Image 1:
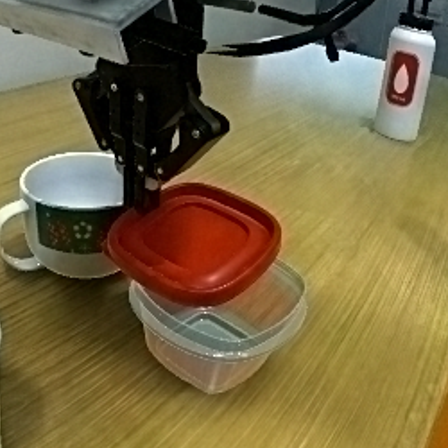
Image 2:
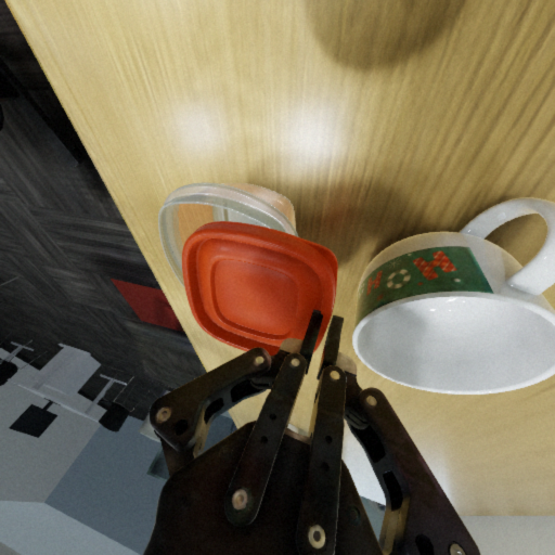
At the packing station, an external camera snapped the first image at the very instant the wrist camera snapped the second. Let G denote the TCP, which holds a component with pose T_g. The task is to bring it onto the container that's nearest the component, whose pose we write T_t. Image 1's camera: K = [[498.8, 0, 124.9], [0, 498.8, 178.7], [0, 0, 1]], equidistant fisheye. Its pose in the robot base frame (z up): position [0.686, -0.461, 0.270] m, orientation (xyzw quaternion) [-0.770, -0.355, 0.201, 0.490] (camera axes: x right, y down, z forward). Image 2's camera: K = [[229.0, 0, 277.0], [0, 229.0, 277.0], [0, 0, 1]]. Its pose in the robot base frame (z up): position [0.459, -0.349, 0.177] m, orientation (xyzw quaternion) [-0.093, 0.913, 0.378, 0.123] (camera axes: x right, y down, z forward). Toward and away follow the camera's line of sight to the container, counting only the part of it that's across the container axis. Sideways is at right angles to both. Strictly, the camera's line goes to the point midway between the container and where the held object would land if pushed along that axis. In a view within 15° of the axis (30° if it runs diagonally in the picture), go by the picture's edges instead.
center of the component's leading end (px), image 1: (192, 243)
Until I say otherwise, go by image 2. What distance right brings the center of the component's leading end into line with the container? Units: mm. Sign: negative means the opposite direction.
-33.8
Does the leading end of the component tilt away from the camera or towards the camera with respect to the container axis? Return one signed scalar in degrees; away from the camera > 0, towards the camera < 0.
8
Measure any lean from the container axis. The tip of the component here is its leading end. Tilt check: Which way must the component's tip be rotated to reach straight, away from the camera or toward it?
The tip must be rotated 8° toward the camera.
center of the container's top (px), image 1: (223, 280)
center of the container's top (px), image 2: (224, 269)
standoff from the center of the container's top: 12.0 mm
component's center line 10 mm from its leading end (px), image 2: (254, 302)
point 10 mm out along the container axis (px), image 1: (225, 268)
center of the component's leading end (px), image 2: (259, 294)
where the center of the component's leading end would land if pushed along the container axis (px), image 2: (264, 284)
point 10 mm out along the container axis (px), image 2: (218, 277)
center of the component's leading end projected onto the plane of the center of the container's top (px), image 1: (190, 256)
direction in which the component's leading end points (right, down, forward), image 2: [0.30, -0.54, 0.79]
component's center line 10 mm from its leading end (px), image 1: (192, 232)
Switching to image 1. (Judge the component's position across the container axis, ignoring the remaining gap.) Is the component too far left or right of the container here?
left
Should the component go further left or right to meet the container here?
right
